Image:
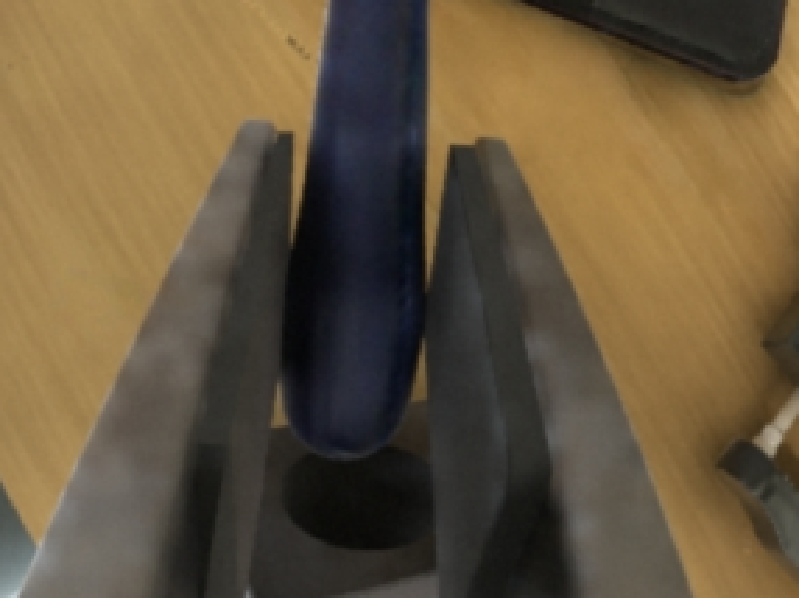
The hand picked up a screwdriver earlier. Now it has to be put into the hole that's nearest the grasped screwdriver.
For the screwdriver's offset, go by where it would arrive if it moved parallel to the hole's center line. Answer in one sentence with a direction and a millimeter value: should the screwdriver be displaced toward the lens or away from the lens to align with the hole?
It should be displaced 6.5 mm toward the lens.
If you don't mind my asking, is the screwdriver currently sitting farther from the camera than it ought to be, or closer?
farther
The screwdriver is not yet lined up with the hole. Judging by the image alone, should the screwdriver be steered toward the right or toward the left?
Toward the right
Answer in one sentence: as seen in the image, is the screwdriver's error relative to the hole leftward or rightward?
Its error is leftward.
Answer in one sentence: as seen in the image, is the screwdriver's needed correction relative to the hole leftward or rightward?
Its needed correction is rightward.
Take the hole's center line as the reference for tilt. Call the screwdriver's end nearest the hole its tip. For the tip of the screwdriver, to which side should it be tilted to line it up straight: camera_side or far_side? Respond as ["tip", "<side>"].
["tip", "far_side"]
